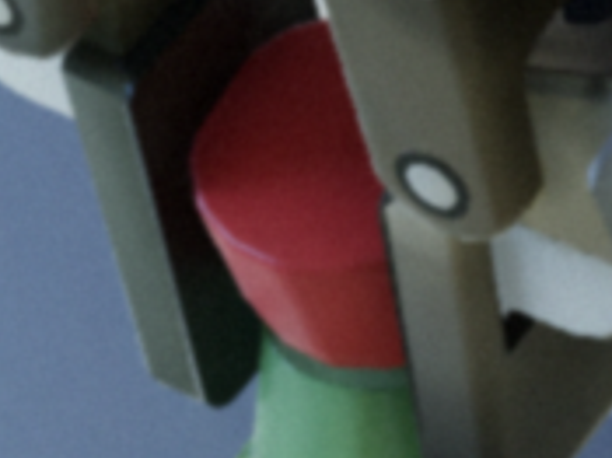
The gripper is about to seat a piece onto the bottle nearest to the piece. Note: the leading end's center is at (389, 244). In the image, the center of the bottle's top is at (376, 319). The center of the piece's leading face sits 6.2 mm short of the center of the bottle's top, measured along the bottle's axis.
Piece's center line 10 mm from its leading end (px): (358, 172)
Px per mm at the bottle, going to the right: 12.7
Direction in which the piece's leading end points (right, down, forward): [0.09, 0.40, 0.91]

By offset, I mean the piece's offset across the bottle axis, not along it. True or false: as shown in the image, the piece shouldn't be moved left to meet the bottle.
False

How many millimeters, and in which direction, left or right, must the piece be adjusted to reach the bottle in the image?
1.2 mm, left

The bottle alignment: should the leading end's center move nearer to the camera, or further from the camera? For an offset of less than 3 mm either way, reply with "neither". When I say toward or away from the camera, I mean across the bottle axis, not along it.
neither

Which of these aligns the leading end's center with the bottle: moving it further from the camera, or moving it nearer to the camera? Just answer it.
Nearer

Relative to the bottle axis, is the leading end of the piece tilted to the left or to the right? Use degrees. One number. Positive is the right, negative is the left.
13

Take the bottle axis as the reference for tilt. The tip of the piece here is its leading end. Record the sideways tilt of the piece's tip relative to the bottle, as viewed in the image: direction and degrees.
Right, 13°

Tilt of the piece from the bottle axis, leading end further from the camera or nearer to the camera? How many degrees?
19° further

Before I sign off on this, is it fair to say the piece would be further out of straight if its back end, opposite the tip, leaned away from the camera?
No
